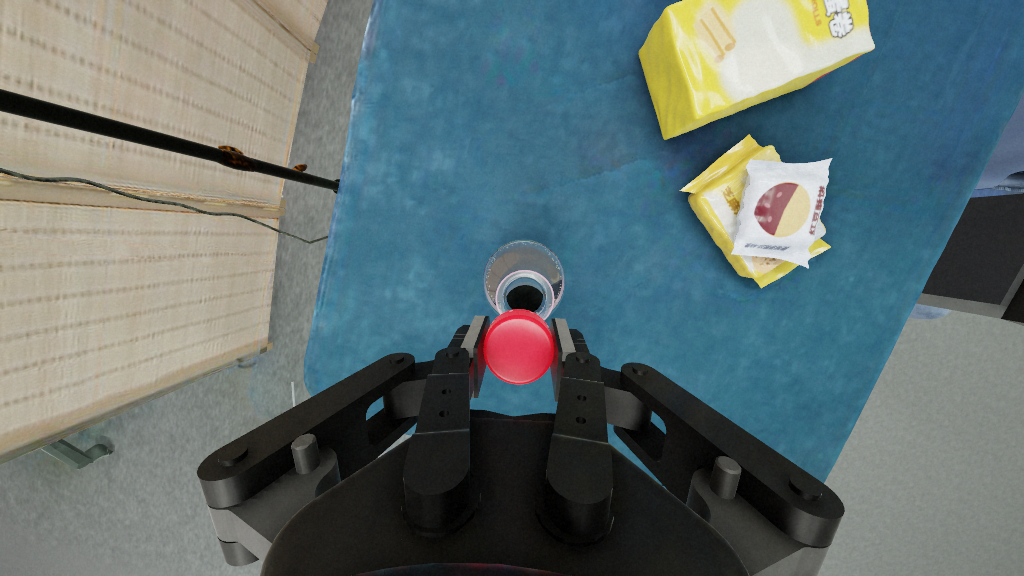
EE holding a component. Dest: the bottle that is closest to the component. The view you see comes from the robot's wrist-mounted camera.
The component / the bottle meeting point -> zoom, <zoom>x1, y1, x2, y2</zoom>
<zoom>410, 250, 560, 400</zoom>
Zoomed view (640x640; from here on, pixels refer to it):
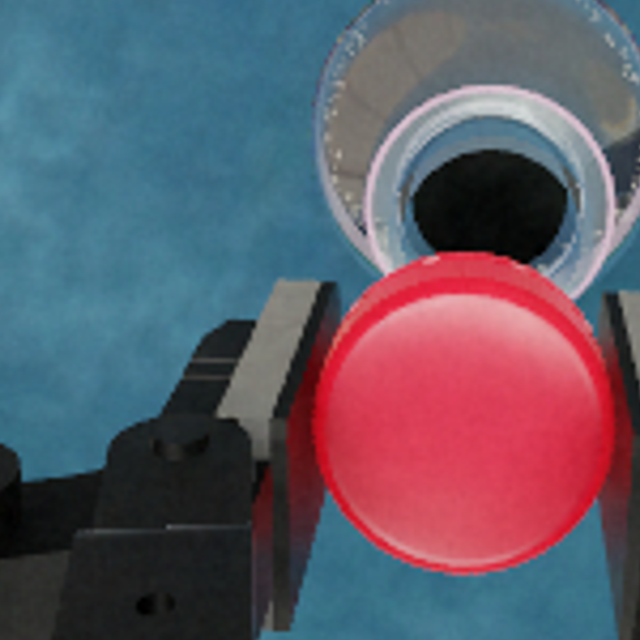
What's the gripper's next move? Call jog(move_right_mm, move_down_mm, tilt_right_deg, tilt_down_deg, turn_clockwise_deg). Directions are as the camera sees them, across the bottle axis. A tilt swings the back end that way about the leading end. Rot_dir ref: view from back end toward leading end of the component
jog(3.0, -13.0, 0, 6, 0)
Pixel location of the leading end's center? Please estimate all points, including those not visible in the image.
(464, 391)
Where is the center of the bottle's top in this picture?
(491, 237)
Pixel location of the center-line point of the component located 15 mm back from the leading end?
(463, 426)
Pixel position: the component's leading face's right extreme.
(605, 392)
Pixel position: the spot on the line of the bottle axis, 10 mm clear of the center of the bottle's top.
(492, 257)
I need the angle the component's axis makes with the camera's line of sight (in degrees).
13°
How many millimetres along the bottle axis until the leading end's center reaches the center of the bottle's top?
Hard to tell when looking along the axis: roughly 8 to 26 mm. A side view would settle it.
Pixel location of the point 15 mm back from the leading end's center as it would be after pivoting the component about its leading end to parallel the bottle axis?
(463, 441)
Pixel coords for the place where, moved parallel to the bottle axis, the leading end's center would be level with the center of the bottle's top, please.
(466, 342)
